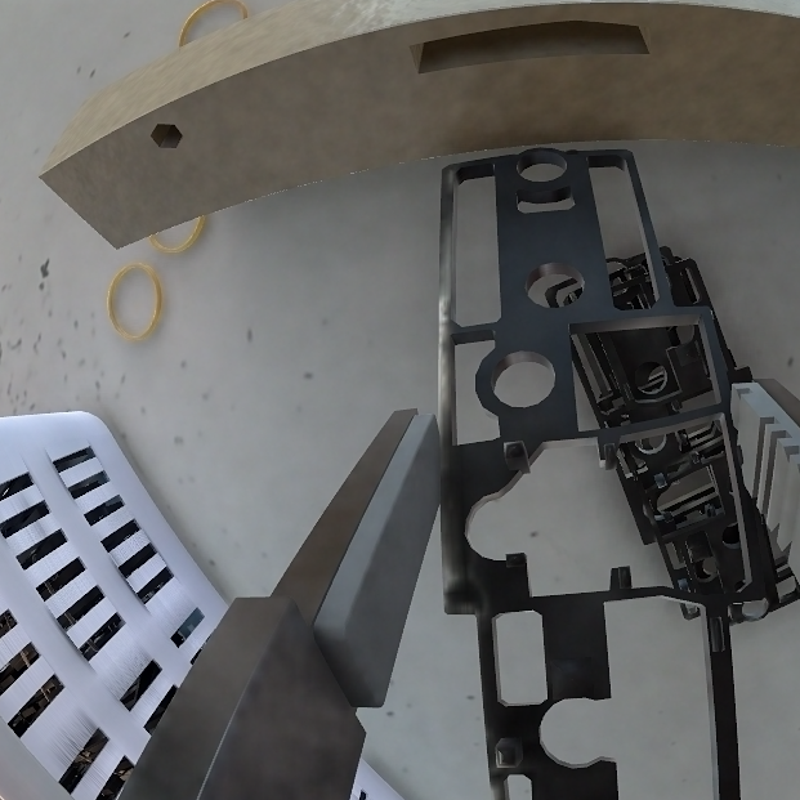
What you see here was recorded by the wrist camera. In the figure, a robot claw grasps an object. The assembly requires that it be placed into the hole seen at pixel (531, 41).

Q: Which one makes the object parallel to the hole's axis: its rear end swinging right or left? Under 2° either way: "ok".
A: ok
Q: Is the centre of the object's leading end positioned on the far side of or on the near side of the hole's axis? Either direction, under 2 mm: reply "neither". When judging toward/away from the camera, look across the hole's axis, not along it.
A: Far side
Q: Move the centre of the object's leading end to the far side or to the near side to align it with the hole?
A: Near side
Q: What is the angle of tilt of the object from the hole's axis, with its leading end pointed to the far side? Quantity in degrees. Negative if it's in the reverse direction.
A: 2
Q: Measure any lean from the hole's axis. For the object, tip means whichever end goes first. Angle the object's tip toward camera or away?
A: toward
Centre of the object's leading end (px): [535, 153]
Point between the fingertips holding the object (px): [589, 430]
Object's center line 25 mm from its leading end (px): [545, 238]
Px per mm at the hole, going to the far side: 4.5
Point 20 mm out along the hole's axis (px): [537, 100]
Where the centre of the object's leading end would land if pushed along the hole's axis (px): [535, 146]
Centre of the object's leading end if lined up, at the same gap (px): [531, 47]
